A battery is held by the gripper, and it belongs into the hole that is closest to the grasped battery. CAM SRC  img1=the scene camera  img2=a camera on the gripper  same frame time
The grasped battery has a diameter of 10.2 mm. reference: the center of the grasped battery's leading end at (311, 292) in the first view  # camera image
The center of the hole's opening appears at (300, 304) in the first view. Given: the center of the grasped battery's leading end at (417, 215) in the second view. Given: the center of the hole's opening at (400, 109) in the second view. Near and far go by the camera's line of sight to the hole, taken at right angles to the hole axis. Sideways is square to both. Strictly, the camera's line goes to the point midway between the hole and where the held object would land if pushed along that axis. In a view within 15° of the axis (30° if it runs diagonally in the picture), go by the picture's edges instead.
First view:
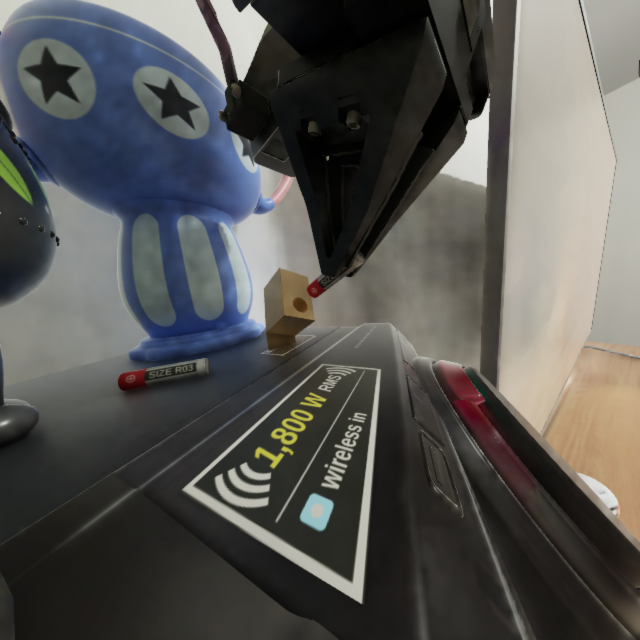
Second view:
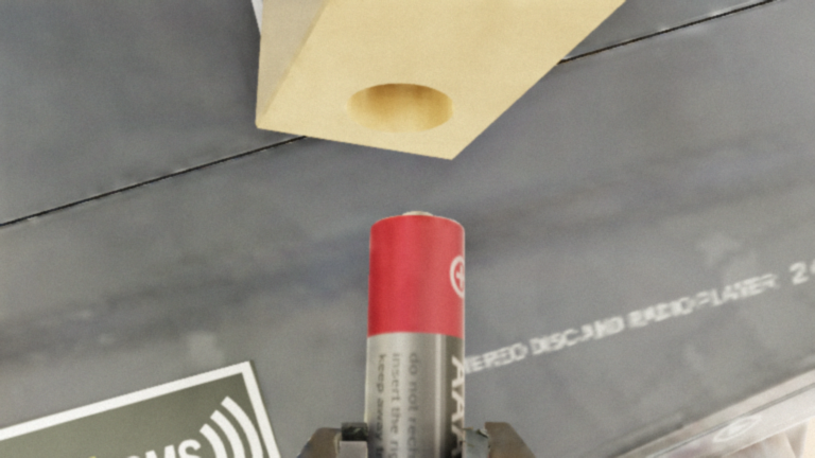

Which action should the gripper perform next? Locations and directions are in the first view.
Swing the battery's rear end 3 degrees up in the image and 2 degrees away from the camera, pivoting on its leading end. Move the battery 1 mm down in the image and 3 mm towards the camera. Then guide it straight in.
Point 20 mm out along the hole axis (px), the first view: (315, 290)
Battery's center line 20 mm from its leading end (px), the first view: (329, 277)
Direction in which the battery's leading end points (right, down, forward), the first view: [-0.61, 0.37, 0.70]
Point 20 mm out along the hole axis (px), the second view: (398, 274)
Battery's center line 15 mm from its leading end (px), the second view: (415, 351)
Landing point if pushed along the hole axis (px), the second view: (417, 101)
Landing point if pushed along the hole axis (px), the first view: (301, 302)

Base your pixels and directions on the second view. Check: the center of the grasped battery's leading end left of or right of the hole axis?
Right

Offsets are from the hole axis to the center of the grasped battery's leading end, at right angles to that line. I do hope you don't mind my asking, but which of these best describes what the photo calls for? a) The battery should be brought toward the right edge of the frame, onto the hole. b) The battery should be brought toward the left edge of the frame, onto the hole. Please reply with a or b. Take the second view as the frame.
b
